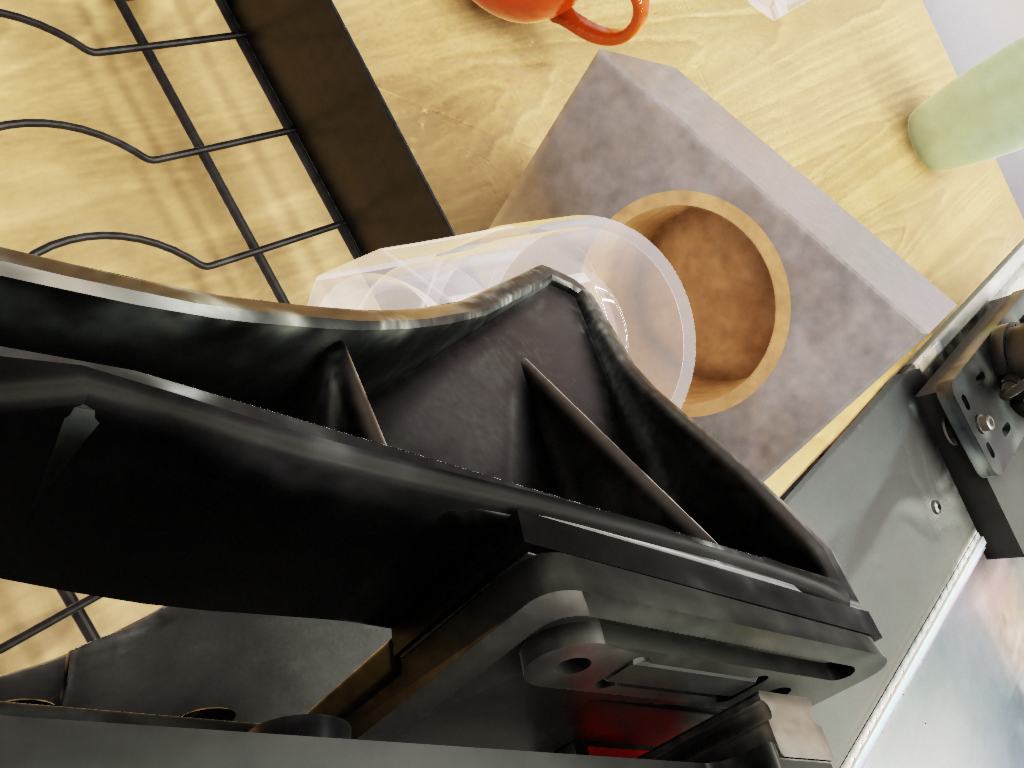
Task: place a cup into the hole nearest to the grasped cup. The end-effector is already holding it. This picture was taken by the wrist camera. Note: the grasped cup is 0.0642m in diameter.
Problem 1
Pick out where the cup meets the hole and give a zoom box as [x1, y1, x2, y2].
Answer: [554, 70, 1024, 540]
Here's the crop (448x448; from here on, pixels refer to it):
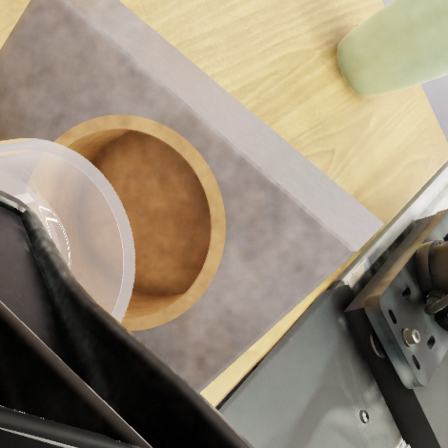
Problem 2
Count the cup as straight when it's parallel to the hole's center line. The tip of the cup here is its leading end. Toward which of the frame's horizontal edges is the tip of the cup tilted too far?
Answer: Toward the bottom edge
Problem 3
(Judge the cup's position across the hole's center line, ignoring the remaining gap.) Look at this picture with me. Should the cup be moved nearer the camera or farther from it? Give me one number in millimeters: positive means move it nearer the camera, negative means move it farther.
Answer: -2.7 mm
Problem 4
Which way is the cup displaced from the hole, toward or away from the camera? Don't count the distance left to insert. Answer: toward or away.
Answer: toward
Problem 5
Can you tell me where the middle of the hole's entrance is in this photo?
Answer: (115, 226)
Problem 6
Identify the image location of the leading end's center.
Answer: (23, 259)
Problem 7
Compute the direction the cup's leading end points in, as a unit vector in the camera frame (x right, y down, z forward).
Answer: [0.58, -0.13, 0.80]
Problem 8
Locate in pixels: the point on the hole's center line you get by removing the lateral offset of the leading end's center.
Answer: (14, 259)
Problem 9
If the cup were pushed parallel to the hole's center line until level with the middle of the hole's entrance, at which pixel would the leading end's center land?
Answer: (123, 226)
